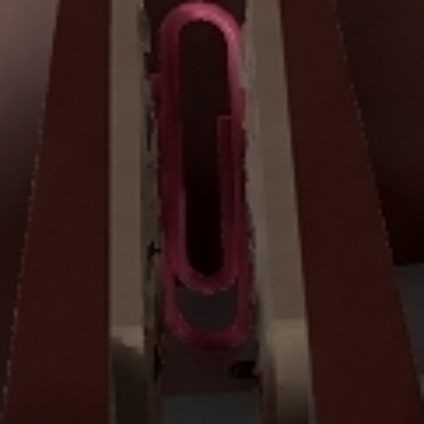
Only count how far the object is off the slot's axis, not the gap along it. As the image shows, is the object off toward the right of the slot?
No
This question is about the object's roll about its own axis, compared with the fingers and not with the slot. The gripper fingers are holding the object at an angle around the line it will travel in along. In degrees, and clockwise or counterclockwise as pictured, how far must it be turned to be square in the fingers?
17 degrees, counterclockwise
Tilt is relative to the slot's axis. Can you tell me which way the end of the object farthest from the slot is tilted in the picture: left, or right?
Right
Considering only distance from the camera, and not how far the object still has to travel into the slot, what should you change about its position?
Move it closer to the camera
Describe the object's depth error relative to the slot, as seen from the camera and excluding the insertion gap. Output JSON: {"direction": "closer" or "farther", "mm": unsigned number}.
{"direction": "farther", "mm": 2.0}
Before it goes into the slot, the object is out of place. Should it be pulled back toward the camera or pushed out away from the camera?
Pulled back
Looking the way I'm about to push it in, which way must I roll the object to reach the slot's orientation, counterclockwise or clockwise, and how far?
Counterclockwise, 15°.
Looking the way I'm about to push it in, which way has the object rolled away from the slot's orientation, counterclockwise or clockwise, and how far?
Clockwise, 15°.
